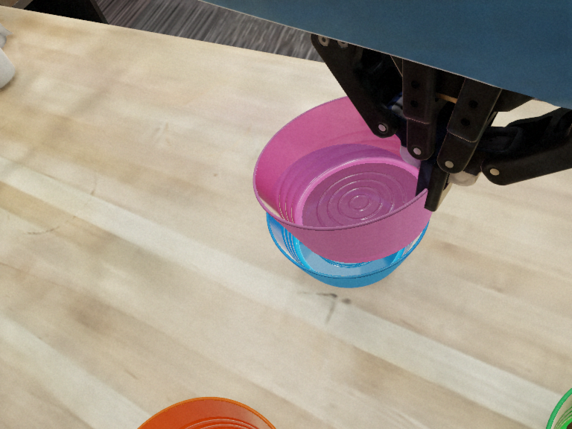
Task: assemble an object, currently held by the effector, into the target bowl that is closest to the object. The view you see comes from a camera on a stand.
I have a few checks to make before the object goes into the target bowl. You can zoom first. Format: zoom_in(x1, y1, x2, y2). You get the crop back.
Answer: zoom_in(220, 20, 550, 350)
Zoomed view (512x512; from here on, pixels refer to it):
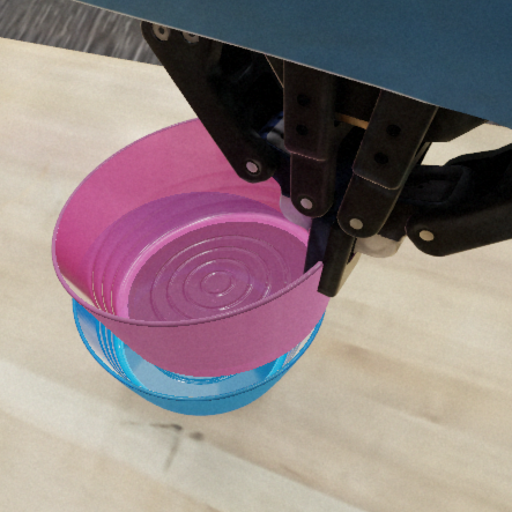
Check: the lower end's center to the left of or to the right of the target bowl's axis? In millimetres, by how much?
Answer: right, 10.3 mm
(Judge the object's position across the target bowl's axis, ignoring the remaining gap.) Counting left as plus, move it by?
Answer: 10.3 mm
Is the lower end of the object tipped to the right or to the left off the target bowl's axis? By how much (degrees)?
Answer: right, 9 degrees
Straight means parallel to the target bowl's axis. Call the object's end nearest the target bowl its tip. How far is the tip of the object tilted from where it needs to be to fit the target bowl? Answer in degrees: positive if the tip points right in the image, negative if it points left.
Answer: +9°
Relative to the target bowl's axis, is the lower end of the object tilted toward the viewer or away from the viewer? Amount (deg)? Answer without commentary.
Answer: toward, 8 degrees
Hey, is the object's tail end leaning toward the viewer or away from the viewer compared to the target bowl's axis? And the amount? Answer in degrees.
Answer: away, 8 degrees
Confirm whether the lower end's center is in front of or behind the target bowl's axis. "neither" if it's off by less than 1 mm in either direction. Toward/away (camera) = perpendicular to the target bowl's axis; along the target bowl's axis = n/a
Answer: in front
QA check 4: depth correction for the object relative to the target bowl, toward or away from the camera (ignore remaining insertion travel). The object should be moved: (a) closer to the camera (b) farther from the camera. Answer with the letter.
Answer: b
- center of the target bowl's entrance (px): (195, 285)
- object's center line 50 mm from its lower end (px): (193, 203)
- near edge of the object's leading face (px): (224, 378)
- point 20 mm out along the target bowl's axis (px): (193, 259)
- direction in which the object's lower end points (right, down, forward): [0.33, 0.64, 0.69]
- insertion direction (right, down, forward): [0.18, 0.55, 0.82]
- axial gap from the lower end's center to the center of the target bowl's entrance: 13.9 mm
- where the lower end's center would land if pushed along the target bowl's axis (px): (220, 306)
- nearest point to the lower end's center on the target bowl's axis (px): (194, 267)
